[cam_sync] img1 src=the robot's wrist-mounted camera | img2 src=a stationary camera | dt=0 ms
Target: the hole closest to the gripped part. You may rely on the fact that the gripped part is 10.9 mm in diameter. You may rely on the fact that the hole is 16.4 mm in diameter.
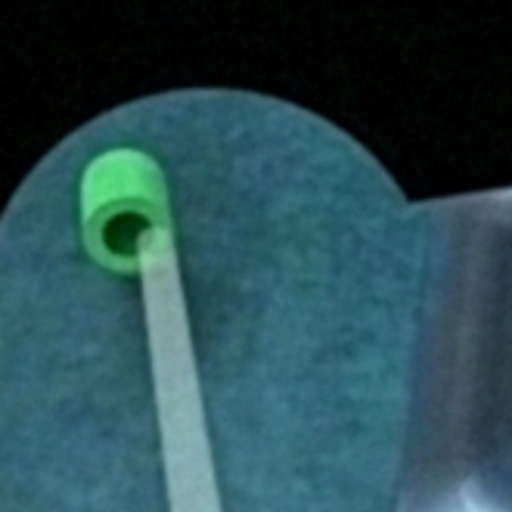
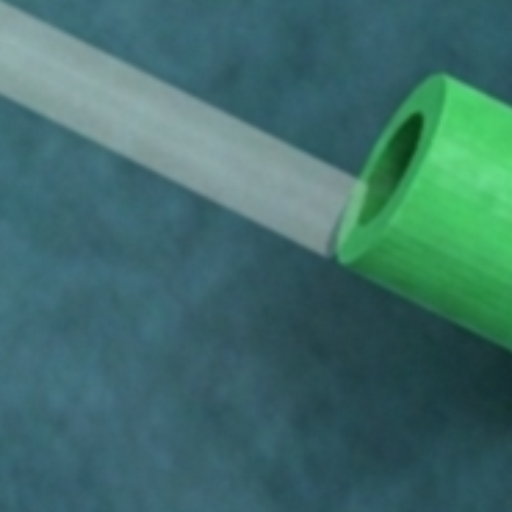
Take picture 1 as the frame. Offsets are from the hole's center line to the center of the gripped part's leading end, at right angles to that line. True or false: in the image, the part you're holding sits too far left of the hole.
False
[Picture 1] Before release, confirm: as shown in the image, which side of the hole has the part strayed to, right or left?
Right
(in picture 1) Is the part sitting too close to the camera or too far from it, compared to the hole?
Too far
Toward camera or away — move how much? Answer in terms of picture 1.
3.2 mm toward the camera.
